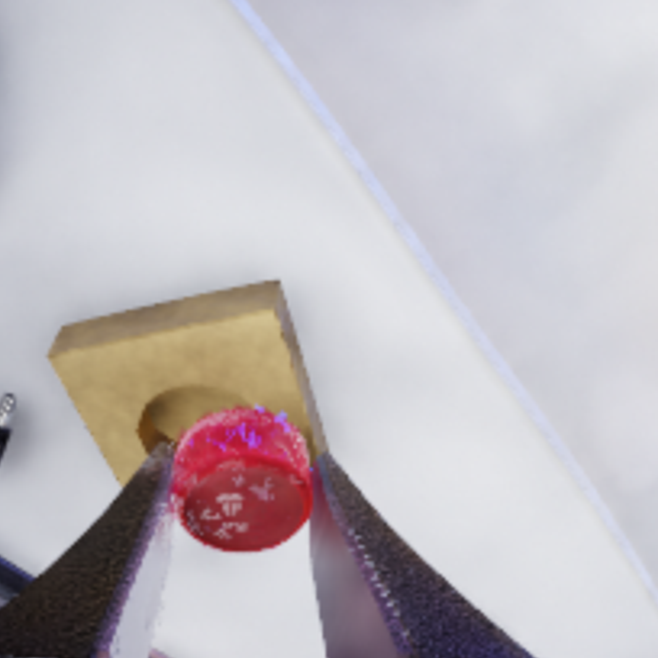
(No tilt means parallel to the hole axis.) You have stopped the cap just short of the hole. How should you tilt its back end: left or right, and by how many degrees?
Left, 6.9°
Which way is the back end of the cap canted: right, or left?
It's canted right.
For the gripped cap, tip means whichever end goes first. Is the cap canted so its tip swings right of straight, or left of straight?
Left
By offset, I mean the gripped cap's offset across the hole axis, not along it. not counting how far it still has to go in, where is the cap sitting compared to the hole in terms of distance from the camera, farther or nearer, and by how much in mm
nearer, 13.1 mm
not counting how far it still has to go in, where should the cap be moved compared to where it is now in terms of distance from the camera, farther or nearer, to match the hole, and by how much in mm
farther, 13.1 mm
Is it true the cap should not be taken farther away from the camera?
No
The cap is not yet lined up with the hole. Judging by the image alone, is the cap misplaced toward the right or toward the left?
Toward the right
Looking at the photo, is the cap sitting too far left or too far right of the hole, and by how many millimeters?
Too far right, 10.2 mm
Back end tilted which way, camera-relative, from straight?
Toward the camera.
